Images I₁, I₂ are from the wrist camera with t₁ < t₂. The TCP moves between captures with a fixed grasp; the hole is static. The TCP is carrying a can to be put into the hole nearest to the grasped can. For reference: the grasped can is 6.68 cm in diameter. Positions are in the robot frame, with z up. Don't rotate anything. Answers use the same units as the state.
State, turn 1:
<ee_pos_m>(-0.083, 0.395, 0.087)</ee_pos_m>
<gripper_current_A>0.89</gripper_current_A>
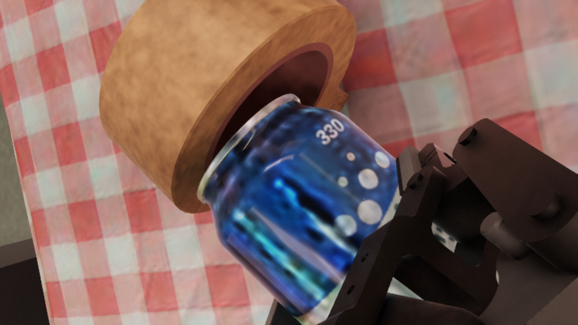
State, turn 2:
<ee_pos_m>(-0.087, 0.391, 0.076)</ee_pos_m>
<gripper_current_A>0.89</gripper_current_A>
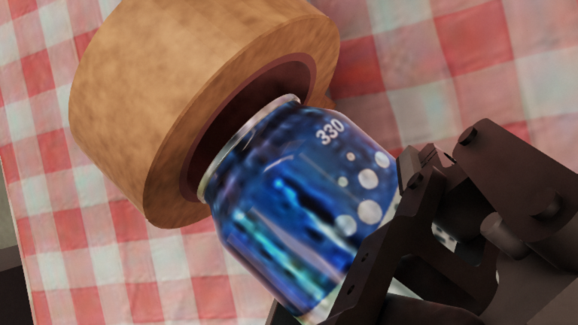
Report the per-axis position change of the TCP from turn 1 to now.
(-0.004, -0.004, -0.011)
